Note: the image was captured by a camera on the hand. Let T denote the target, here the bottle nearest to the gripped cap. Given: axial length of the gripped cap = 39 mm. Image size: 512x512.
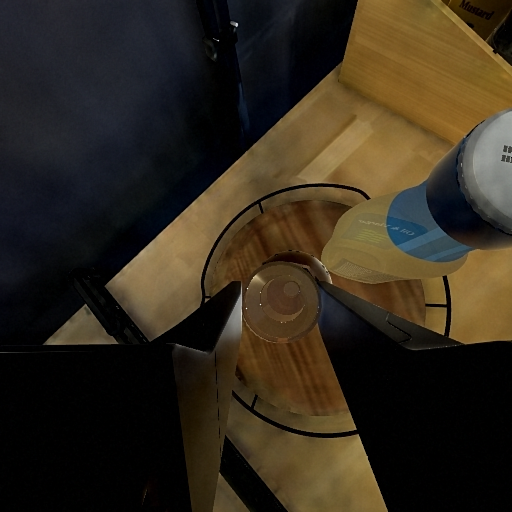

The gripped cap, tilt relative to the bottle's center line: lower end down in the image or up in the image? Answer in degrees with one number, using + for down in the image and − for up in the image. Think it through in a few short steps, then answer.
Lower end at (277, 305)
30 mm back along its center line: (287, 293)
If it were straight, that would be at (274, 307)
The difference has a component of 13.6 px up in the image
At about 3.23 px/mm, that's 13.6 / 3.23 = 4.2 mm
Its top leans asin(4.2 / 30) = 8° that way, so its lower end points down in the image
Final answer: 8

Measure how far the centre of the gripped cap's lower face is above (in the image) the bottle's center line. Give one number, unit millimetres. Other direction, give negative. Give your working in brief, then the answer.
Lower end at (277, 305), bottle at (294, 286)
Gap along the axis ≈ 18.9 mm
Pushed straight on, it lands at (278, 304)
Its miss has a component of 17.6 px down in the image
Scale that way ≈ 2.04 px/mm
Offset = 17.6 / 2.04 = 8.6 mm
Final answer: -8.6

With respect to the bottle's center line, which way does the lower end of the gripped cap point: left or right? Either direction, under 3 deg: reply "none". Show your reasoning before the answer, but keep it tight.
Lower end at (277, 305)
30 mm back along its center line: (287, 293)
If it were straight, that would be at (274, 307)
The difference has a component of 12.8 px right
At about 3.2 px/mm, that's 12.8 / 3.2 = 4.0 mm
Its top leans asin(4.0 / 30) = 8° that way, so its lower end points left
Final answer: Left

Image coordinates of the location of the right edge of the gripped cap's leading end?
(312, 305)

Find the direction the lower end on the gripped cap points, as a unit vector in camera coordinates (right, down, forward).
[-0.03, 0.30, 0.95]
